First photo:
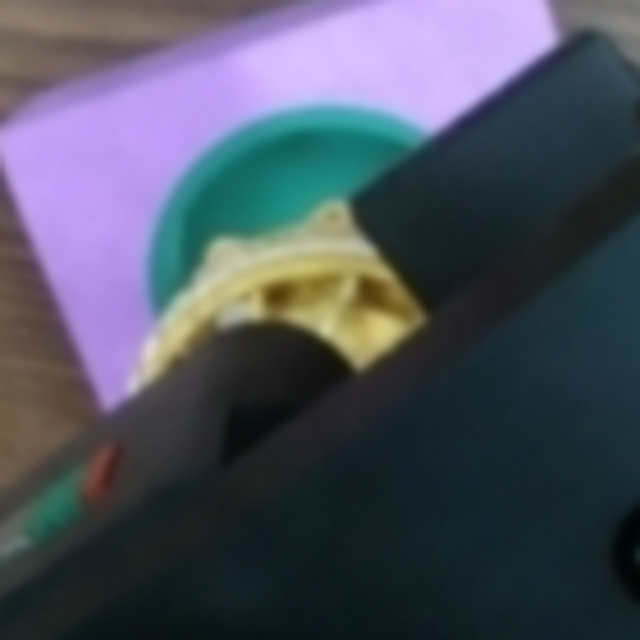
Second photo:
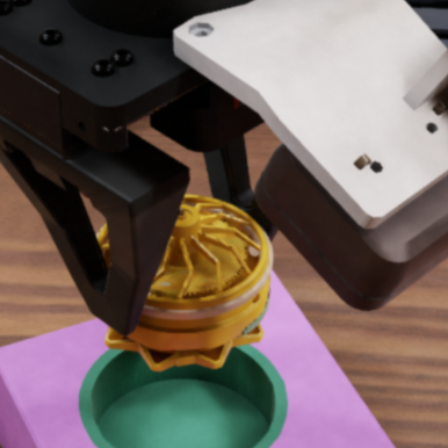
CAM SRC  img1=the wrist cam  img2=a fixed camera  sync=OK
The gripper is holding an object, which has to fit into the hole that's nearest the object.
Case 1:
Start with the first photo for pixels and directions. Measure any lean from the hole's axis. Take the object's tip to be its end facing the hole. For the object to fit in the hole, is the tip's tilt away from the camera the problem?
Yes
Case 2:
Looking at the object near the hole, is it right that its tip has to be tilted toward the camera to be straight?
Yes
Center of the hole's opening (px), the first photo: (329, 283)
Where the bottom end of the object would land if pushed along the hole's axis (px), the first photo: (325, 285)
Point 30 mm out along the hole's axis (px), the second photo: (184, 328)
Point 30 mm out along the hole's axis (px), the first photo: (332, 354)
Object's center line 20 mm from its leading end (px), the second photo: (181, 260)
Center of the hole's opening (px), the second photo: (183, 400)
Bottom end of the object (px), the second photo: (181, 314)
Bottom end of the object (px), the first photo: (328, 373)
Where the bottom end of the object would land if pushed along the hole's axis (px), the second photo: (181, 401)
